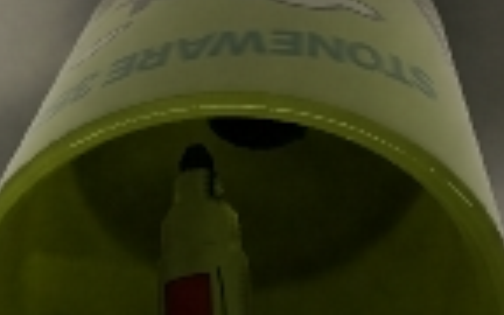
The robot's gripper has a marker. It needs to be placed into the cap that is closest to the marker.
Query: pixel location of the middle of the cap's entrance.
(253, 124)
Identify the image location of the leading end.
(195, 146)
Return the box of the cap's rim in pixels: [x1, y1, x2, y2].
[214, 100, 294, 146]
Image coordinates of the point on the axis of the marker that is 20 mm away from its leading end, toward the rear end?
(200, 240)
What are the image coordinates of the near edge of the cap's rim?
(260, 101)
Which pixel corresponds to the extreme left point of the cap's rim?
(214, 117)
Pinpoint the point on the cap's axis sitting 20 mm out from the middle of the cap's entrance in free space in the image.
(230, 219)
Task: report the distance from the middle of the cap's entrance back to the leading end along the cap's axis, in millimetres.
5
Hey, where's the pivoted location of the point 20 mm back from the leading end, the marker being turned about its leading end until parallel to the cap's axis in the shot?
(171, 239)
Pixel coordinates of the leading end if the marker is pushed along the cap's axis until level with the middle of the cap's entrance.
(200, 123)
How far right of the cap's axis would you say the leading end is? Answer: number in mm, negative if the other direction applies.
-10
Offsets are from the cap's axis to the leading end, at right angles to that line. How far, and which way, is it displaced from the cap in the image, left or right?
10 mm left
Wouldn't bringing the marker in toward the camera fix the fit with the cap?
Yes
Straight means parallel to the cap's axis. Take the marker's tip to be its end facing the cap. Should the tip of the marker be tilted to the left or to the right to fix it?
The tip should be tilted to the right.
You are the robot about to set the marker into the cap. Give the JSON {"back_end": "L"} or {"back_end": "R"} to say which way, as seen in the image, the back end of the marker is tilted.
{"back_end": "R"}
